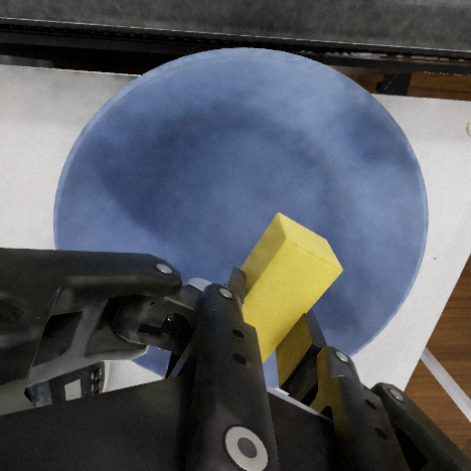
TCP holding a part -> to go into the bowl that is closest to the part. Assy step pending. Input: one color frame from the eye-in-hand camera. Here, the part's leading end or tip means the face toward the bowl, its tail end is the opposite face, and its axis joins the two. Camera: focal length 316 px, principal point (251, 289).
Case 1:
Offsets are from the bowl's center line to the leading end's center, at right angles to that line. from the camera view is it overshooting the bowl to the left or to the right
to the right
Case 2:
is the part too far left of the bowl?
no
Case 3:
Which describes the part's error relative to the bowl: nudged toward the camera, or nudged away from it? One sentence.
It's nudged away from the camera.
